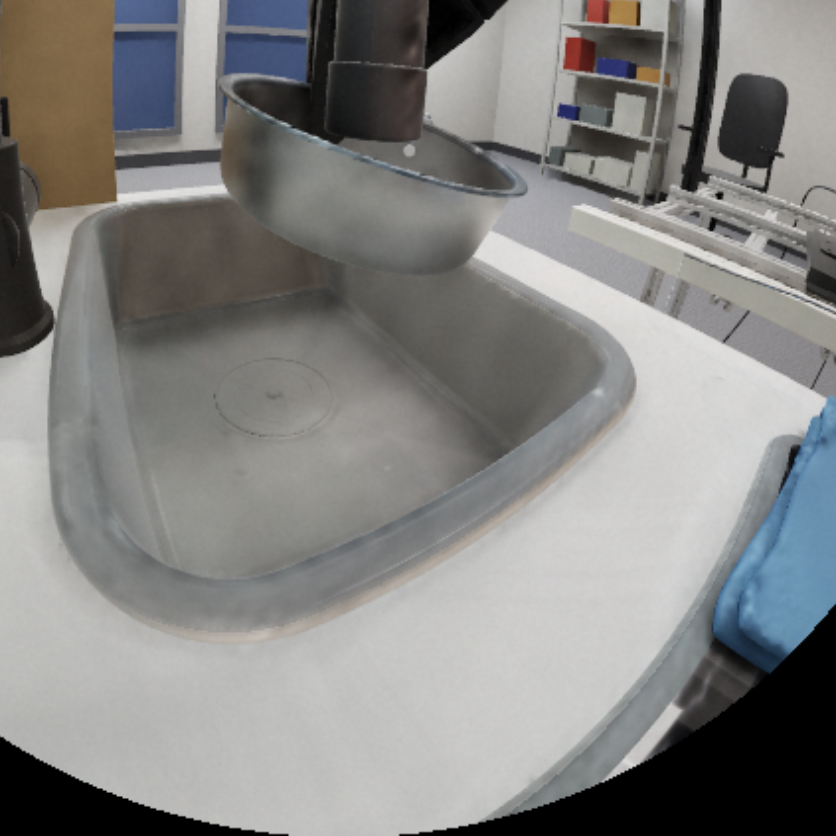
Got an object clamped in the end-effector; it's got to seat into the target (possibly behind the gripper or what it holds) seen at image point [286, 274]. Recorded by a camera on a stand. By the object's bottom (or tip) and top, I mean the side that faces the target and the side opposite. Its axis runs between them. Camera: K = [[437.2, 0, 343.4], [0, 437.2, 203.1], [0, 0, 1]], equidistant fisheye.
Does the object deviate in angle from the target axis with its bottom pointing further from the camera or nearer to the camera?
Further
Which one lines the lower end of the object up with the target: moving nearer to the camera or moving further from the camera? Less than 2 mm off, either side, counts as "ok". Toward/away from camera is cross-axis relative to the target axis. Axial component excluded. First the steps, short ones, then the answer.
Bottom at (348, 205), target at (286, 274)
Gap along the axis ≈ 37.4 mm
Pushed straight in, it lands at (340, 303)
Its miss has a component of 26.9 px nearer to the camera
Scale that way ≈ 1.25 px/mm
Offset = 26.9 / 1.25 = 21.5 mm
So: Further
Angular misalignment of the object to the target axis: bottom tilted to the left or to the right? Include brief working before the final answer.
Bottom at (348, 205)
20 mm back along its center line: (368, 150)
If it were straight, that would be at (352, 146)
The difference has a component of 15.3 px to the right
At about 3.14 px/mm, that's 15.3 / 3.14 = 4.9 mm
Its top leans asin(4.9 / 20) = 14° that way, so its bottom points to the left
So: Left
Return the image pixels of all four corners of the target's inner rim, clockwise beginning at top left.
(87, 209), (331, 186), (636, 356), (116, 615)
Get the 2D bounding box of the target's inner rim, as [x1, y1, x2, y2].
[87, 186, 636, 615]
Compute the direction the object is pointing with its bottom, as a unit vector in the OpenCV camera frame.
[-0.31, 0.88, 0.35]
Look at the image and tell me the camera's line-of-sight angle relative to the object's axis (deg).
70°
